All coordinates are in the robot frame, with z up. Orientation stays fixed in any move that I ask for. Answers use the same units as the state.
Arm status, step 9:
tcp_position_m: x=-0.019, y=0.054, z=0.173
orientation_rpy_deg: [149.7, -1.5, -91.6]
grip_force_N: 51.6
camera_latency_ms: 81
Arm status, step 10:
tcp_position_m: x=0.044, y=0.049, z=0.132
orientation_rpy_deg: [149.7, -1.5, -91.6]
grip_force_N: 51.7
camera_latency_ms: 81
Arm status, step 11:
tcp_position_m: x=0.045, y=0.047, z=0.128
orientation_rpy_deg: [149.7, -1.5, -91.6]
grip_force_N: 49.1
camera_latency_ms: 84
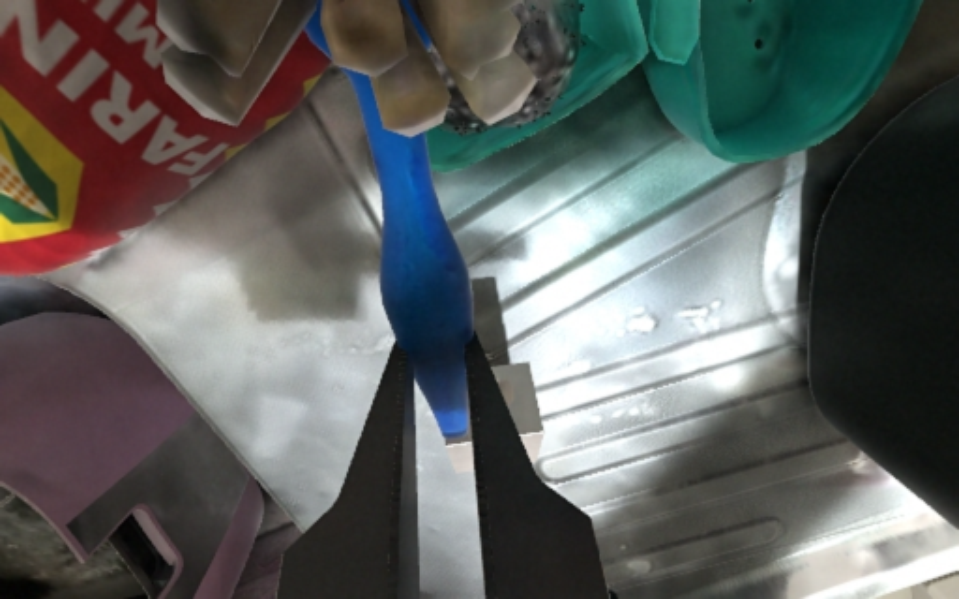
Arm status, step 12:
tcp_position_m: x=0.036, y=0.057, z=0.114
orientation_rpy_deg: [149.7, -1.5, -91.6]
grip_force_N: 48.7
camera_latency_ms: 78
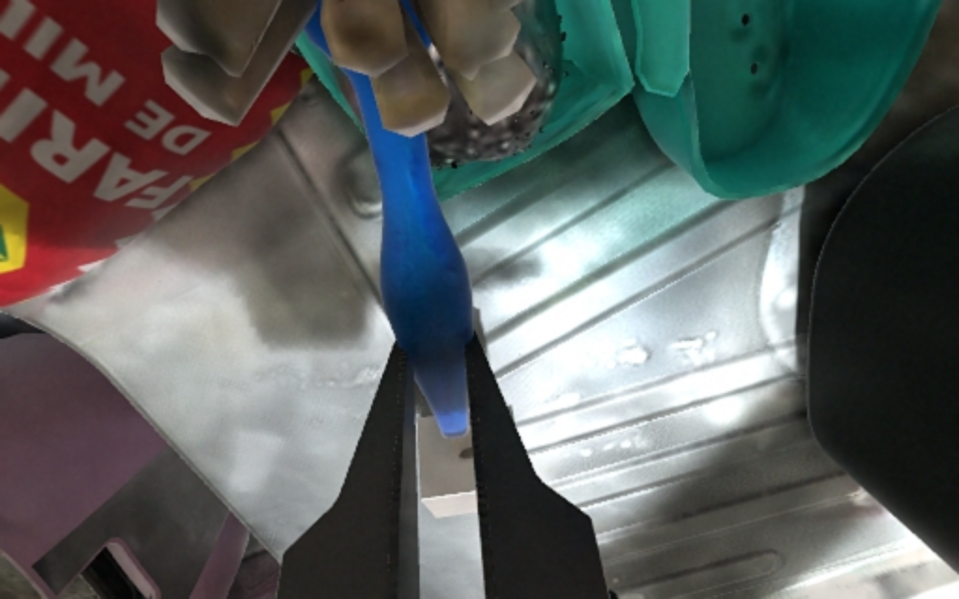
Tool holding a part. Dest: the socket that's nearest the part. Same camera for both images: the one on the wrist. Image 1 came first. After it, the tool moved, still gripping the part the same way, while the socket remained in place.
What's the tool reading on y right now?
0.057

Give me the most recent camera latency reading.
78 ms

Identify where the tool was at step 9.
x=-0.019, y=0.054, z=0.173

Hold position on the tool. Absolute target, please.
x=0.036, y=0.057, z=0.114
